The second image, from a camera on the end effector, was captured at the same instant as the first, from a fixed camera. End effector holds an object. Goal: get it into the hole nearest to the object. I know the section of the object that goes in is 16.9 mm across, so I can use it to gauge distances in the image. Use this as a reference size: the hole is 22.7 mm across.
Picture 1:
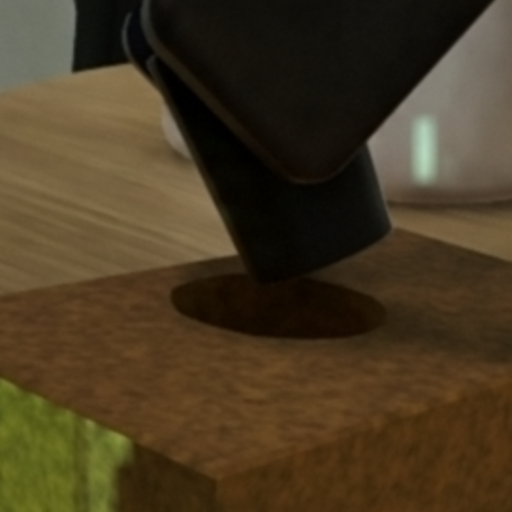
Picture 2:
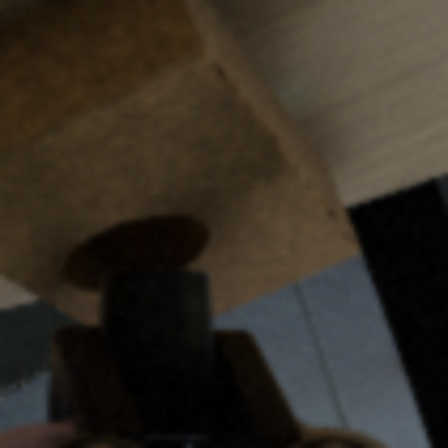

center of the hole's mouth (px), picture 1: (280, 304)
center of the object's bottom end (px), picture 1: (323, 257)
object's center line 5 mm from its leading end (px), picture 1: (304, 209)
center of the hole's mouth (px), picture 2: (136, 255)
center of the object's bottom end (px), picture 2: (155, 272)
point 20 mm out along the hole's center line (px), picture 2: (173, 376)
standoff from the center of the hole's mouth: 5.3 mm
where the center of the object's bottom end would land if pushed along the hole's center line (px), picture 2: (145, 241)
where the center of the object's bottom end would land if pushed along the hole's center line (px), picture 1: (319, 307)
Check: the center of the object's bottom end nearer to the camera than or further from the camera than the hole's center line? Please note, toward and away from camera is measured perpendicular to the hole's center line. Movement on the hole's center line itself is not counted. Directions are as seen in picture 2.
nearer
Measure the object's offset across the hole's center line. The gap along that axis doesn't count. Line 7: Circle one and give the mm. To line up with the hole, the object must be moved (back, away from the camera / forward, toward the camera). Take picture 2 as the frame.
Back, away from the camera, 3.6 mm
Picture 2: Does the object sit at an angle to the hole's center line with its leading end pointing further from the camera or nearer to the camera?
nearer
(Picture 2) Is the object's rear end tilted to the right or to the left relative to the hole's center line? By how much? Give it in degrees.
left, 18°
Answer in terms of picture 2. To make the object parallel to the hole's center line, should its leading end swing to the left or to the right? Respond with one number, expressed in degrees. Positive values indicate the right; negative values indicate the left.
-18
